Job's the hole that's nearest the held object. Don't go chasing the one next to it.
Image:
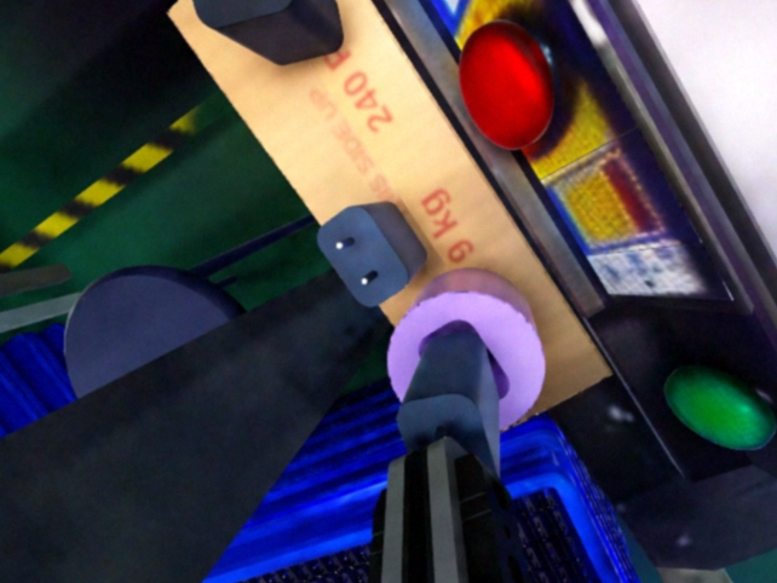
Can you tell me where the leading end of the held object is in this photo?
(462, 374)
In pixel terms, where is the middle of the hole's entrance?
(463, 367)
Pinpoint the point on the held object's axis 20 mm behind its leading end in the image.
(457, 401)
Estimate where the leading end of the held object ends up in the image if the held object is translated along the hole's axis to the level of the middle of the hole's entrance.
(462, 374)
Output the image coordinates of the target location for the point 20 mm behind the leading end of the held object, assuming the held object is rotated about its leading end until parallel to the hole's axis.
(458, 400)
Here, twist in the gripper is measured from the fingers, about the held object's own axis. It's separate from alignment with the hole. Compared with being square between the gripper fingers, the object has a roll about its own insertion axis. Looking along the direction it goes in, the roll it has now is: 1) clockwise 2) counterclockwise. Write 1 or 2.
1
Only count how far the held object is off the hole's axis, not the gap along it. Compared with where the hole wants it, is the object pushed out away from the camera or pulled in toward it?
Pushed out
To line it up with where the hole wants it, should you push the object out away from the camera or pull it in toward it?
Pull in
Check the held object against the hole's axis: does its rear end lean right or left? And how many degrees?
0°
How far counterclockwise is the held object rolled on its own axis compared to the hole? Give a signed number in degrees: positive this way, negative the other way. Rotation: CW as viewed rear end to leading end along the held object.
-19
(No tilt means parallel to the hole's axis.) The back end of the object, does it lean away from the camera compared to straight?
Yes
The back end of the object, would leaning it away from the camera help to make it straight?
No
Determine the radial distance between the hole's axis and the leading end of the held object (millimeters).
2.8
